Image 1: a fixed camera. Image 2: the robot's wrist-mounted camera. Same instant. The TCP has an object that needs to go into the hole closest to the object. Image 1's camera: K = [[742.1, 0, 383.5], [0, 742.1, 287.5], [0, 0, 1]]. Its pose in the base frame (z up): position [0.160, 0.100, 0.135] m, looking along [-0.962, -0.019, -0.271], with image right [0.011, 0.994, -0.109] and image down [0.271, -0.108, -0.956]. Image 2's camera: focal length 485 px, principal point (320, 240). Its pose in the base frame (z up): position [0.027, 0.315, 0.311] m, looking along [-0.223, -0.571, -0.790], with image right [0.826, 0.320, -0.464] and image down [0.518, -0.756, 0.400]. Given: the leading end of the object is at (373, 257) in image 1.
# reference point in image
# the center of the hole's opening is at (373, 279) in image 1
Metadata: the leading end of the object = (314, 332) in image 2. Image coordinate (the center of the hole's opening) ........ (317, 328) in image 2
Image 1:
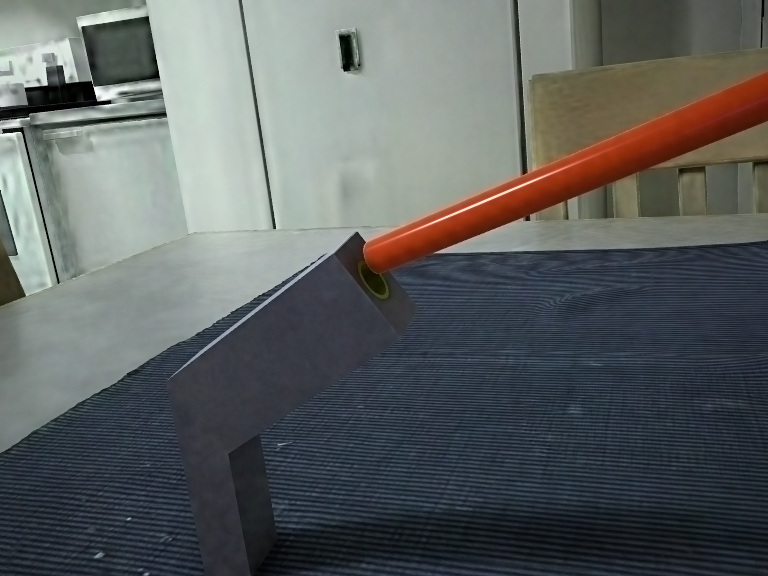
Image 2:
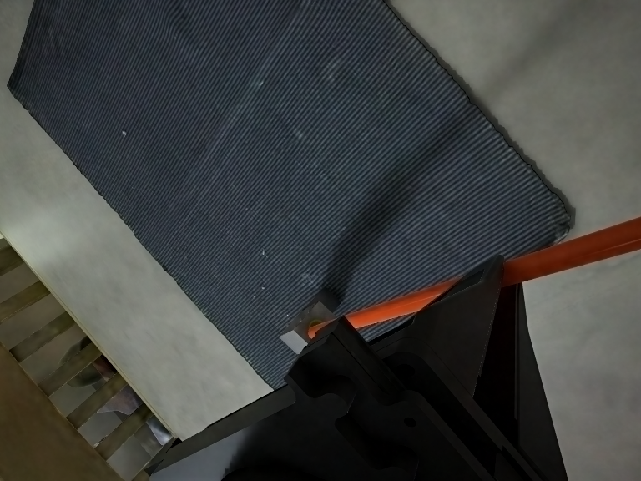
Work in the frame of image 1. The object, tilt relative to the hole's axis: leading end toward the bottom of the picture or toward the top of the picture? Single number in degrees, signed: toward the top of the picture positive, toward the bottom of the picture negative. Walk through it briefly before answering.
Leading end at (373, 257)
50 mm back along its center line: (567, 178)
If it were straight, that would be at (546, 130)
The difference has a component of 50.8 px toward the bottom of the picture
At about 4.76 px/mm, that's 50.8 / 4.76 = 10.7 mm
Its rear end leans asin(10.7 / 50) = 12° that way, so its leading end points toward the top of the picture
Answer: 12
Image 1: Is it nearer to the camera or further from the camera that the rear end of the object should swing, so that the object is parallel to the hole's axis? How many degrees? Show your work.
If it were straight, the object would be seen about 66° from end-on
It's seen about 60° from end-on
Its rear end leans 66 - 60 = 6° nearer to the camera, so its leading end points further from the camera
Answer: Further, 6°
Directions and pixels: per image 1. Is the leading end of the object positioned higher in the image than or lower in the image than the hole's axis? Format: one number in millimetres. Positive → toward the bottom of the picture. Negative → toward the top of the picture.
-4.2
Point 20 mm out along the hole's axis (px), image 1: (436, 233)
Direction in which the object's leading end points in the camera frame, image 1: [-0.81, 0.31, 0.50]
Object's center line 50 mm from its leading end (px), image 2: (354, 320)
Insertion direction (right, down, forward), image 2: [-0.23, 0.26, 0.94]
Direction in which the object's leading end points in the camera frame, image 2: [-0.45, 0.29, 0.84]
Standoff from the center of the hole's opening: 3.6 mm
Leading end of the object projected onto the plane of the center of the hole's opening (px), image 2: (312, 333)
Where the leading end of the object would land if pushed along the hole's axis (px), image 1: (362, 266)
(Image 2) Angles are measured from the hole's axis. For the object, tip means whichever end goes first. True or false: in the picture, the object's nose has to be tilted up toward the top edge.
True
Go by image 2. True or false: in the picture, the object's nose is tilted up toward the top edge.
False
